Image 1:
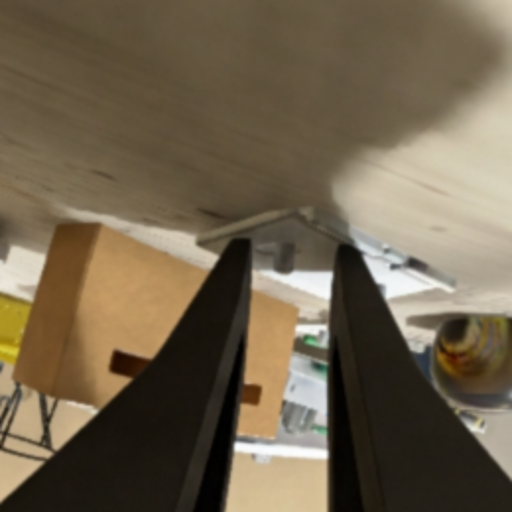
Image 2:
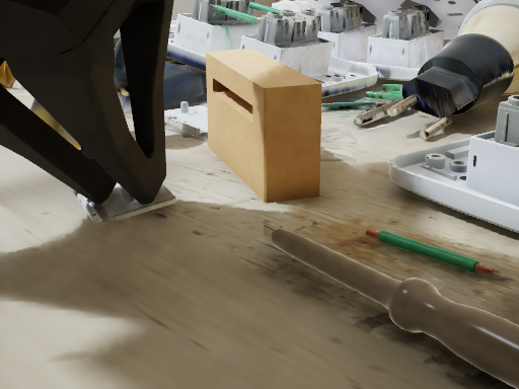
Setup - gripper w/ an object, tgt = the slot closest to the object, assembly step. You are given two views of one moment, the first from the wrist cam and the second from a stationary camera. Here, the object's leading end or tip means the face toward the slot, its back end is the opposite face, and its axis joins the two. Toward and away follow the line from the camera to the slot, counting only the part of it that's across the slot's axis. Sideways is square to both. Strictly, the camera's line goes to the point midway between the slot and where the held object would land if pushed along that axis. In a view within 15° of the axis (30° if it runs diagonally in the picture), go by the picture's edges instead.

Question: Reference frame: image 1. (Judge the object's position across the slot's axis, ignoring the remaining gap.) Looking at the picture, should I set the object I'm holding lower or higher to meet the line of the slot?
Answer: lower
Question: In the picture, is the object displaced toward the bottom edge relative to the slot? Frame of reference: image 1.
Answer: No
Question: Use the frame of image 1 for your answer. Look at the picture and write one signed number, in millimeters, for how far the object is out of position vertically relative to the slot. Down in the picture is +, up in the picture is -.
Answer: -24.2 mm
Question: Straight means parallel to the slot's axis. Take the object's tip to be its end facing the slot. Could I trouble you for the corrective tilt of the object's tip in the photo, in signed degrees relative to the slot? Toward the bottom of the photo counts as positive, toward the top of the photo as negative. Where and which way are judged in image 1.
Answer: -9°
